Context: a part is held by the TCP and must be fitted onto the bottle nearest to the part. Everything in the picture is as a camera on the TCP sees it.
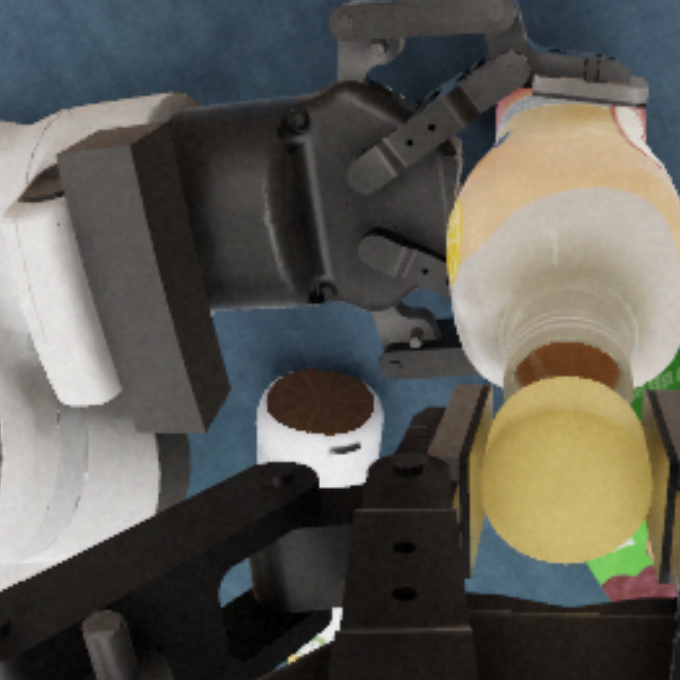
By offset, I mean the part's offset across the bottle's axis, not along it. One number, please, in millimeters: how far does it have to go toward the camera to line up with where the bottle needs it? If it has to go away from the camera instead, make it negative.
+9 mm

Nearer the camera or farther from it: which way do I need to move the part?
Nearer the camera.

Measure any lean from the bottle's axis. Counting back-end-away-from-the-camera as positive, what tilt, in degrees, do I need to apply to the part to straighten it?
14 degrees

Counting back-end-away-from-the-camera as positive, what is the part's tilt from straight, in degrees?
-14 degrees

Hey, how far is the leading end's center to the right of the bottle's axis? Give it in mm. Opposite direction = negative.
0

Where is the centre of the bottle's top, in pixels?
(568, 392)

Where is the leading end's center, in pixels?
(566, 450)

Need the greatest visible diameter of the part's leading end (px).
158

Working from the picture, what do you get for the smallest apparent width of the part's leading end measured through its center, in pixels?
143

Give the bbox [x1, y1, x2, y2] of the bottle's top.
[502, 334, 634, 444]

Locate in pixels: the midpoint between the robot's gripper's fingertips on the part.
(566, 446)

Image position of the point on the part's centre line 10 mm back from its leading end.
(566, 472)

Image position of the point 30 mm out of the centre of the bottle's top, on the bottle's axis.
(567, 492)

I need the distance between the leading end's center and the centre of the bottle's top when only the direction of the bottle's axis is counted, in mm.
7

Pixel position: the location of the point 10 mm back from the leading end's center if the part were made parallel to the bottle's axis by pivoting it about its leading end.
(565, 483)

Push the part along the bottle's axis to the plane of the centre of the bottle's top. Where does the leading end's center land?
(566, 428)
